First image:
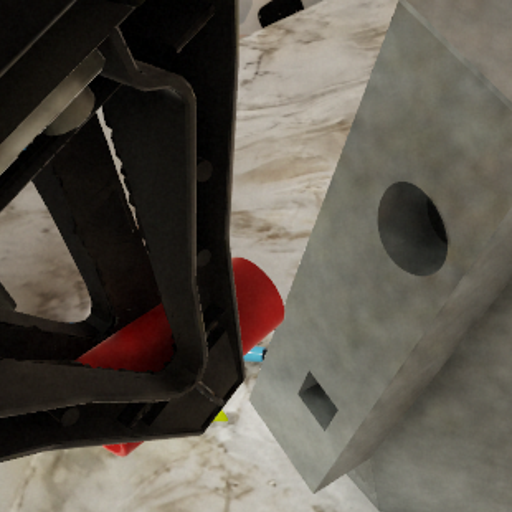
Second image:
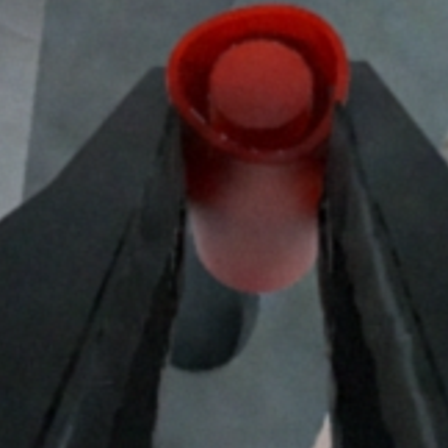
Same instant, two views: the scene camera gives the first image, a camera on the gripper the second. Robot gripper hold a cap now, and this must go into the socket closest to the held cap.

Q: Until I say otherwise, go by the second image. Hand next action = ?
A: Tilt the cap's tail end 9.6° right and 8.7° down in the image, pivoting on its leading end. Shift the cap 3.2 mm left. Then guide it straight in.
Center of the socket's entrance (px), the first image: [410, 230]
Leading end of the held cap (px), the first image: [255, 292]
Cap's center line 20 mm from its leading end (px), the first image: [173, 353]
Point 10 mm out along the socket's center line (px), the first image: [376, 245]
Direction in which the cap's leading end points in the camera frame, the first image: [0.64, -0.55, 0.54]
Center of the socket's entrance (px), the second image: [193, 301]
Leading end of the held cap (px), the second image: [257, 233]
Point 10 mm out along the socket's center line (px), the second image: [201, 288]
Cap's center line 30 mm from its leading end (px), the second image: [259, 116]
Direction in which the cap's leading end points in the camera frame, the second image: [0.04, 0.44, 0.90]
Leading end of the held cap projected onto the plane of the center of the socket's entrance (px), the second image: [213, 291]
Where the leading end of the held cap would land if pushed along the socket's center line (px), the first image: [399, 232]
